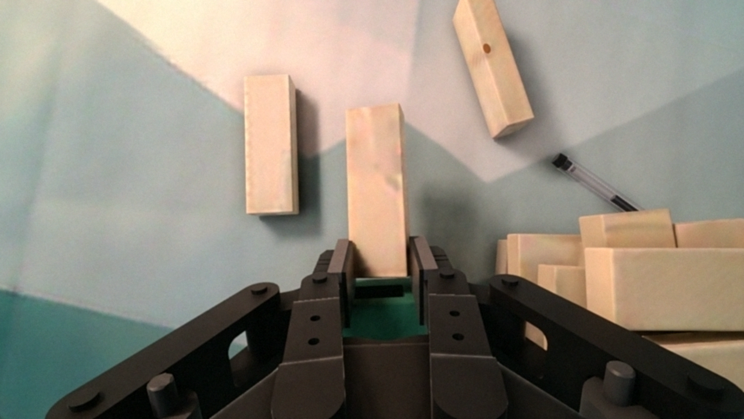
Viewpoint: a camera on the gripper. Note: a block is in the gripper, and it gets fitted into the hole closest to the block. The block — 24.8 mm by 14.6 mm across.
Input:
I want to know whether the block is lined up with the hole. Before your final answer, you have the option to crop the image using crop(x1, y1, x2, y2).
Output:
crop(210, 40, 540, 370)
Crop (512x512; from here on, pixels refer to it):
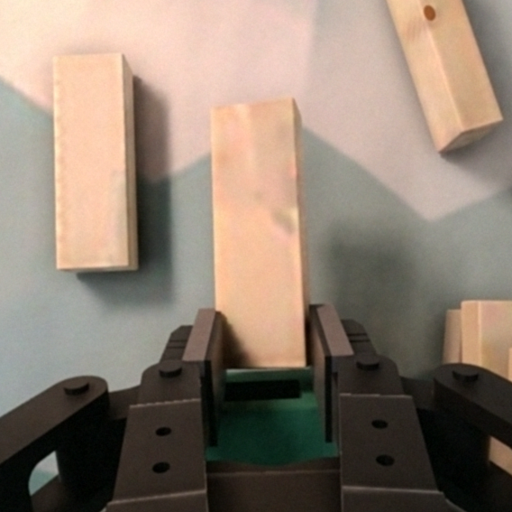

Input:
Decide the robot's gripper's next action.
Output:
Swing the block's back end 14 degrees toward the camera, pivoting on its leading end. Roll it 13 degrees counterclockwise, as seen from its back end. Move the block 4 mm left. Then slide it straight in.

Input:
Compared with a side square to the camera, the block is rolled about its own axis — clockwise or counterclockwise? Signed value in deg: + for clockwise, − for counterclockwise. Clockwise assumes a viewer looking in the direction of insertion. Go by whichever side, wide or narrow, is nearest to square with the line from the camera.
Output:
12

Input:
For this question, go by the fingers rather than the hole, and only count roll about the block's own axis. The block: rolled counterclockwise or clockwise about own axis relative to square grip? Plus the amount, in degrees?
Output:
clockwise, 12 degrees
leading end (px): [266, 367]
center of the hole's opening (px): [254, 390]
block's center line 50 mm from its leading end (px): [260, 193]
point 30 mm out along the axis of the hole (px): [250, 284]
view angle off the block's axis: 87 degrees
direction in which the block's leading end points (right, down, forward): [0.04, 0.99, -0.13]
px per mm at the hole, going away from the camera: 1.2
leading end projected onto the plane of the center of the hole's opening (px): [267, 389]
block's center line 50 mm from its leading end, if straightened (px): [259, 187]
